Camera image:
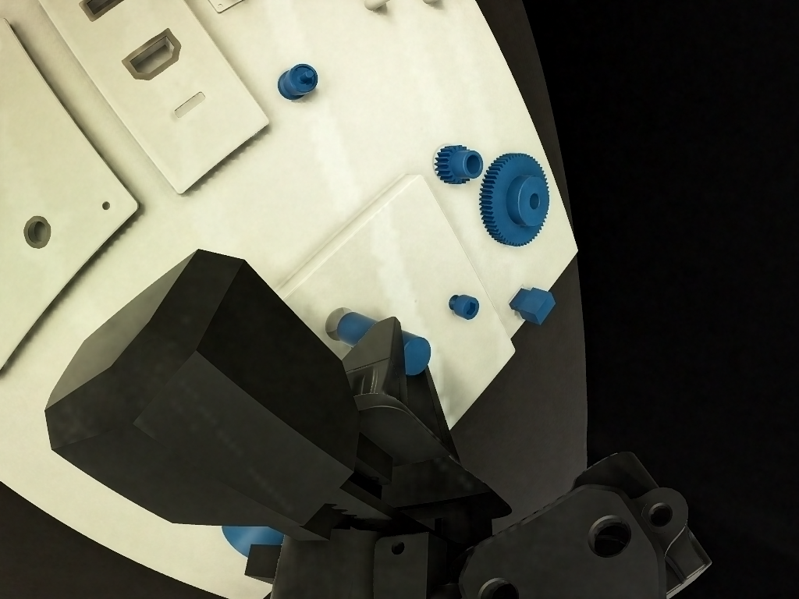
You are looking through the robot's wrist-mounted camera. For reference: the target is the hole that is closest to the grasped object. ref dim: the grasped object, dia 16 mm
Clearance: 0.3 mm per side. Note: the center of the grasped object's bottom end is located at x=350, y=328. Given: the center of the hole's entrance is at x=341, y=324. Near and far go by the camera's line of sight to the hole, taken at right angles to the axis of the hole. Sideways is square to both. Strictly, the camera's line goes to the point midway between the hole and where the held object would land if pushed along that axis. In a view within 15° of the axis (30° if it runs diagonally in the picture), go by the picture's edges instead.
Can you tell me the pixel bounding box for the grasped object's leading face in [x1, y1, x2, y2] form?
[336, 311, 364, 343]

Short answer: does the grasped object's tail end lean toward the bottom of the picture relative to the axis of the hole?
No

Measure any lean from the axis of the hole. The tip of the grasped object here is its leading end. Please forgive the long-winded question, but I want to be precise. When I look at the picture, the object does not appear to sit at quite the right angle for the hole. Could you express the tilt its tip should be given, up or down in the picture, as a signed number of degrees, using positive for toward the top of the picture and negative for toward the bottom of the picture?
+5°

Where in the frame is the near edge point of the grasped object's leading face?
x=339, y=320

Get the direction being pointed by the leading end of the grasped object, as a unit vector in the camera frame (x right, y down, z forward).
[-0.62, -0.18, 0.77]

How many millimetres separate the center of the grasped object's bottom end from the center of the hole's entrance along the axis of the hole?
4.5 mm

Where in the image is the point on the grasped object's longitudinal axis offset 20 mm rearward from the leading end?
x=374, y=338

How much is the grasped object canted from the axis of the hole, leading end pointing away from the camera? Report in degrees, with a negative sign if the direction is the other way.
-1

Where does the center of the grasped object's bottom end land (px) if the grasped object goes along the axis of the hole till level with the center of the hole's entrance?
x=346, y=325

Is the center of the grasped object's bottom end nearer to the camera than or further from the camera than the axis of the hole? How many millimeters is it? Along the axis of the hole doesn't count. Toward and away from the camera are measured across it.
Further, 2.9 mm

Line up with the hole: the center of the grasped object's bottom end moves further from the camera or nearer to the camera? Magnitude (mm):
Nearer, 2.9 mm
